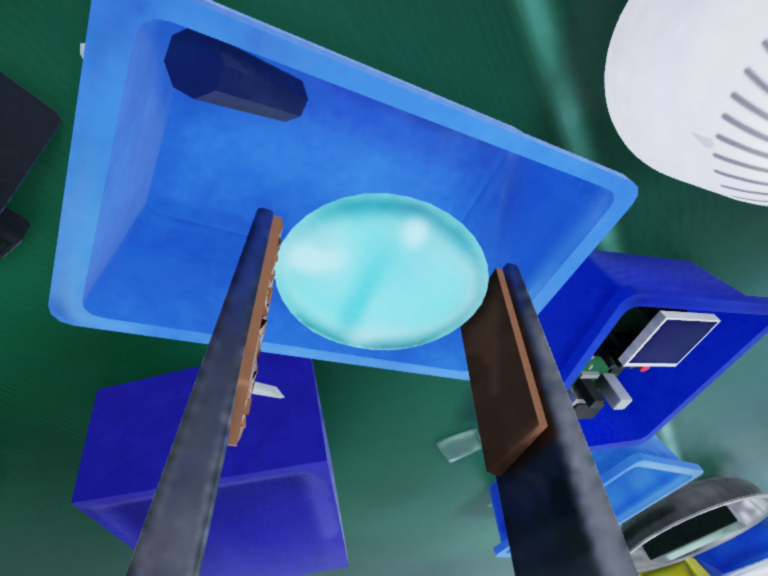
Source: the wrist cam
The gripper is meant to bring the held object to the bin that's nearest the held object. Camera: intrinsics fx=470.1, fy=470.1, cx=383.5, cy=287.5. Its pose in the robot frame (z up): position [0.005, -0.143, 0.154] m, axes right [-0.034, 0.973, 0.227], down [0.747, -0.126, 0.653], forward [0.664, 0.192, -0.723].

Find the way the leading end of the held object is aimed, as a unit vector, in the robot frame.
[-0.11, 0.18, -0.98]
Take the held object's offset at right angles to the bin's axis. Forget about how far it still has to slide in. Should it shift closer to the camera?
Yes
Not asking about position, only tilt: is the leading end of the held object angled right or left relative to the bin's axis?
right
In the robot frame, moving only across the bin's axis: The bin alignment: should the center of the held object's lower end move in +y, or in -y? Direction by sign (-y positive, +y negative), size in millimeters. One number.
1
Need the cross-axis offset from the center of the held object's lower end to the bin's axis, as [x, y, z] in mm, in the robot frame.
[-5.0, -1.4, 0.0]
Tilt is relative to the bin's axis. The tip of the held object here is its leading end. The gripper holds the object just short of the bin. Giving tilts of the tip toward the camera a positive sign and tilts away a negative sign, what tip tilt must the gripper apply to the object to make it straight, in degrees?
-3°
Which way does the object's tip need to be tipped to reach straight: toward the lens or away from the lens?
Away from the lens, by 3°.
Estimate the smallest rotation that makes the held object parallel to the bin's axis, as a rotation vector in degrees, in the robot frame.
[-11, -6, 0]
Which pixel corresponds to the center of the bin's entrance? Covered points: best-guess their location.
[368, 250]
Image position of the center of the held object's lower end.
[380, 285]
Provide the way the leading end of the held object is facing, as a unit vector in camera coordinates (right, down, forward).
[-0.04, -0.74, 0.67]
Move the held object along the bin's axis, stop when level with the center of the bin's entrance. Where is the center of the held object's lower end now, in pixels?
[373, 263]
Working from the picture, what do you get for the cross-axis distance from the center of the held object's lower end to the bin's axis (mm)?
5 mm
